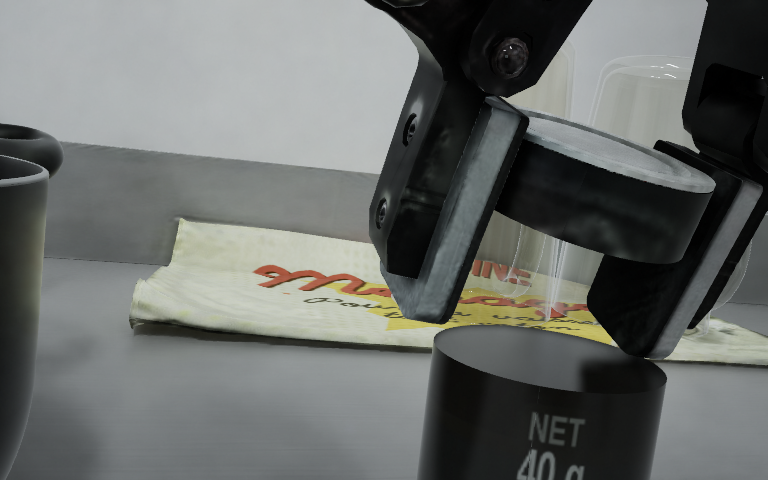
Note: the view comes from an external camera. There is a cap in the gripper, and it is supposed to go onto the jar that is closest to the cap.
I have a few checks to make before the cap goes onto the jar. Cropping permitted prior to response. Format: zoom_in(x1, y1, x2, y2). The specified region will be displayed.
zoom_in(300, 20, 740, 460)
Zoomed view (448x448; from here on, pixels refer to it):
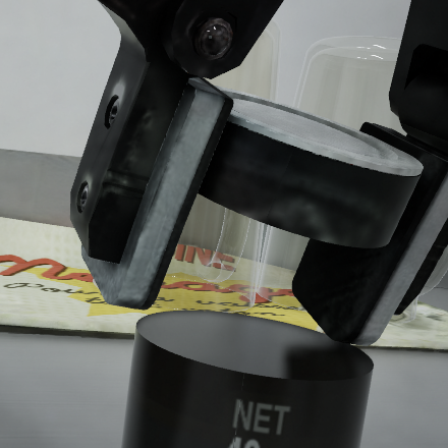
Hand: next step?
Tilt the cap's top 13° left and 10° away from the camera, pivoting on its bottom. Then guide it straight on.
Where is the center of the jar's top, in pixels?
[250, 340]
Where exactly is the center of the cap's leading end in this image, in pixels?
[271, 193]
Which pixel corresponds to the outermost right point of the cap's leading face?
[389, 235]
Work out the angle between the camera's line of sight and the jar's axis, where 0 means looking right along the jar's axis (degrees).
76°
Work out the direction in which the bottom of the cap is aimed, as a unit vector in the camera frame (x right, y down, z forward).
[-0.28, 0.90, 0.33]
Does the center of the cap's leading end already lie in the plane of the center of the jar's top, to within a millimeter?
no
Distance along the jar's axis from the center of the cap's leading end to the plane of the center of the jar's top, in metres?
0.026 m
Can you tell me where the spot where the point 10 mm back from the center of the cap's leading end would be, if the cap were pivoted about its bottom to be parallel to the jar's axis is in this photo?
[279, 134]
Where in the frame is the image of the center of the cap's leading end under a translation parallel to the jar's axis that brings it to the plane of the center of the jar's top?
[249, 339]
